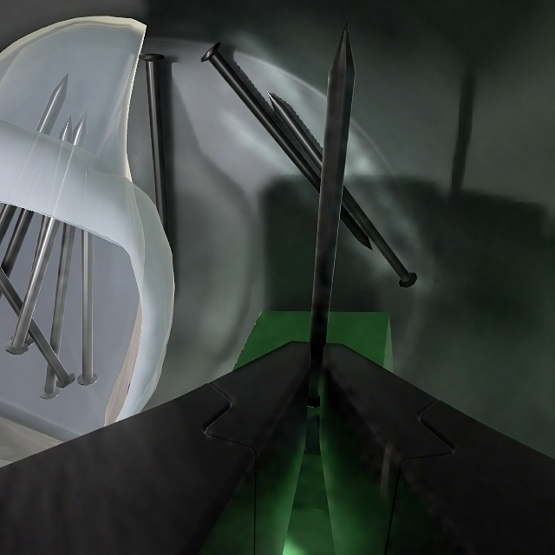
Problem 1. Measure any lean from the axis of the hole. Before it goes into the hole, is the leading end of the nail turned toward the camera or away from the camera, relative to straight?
away
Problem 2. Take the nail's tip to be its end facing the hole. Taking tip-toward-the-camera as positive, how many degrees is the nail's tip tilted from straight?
-13 degrees
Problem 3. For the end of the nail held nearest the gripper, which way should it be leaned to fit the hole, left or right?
left
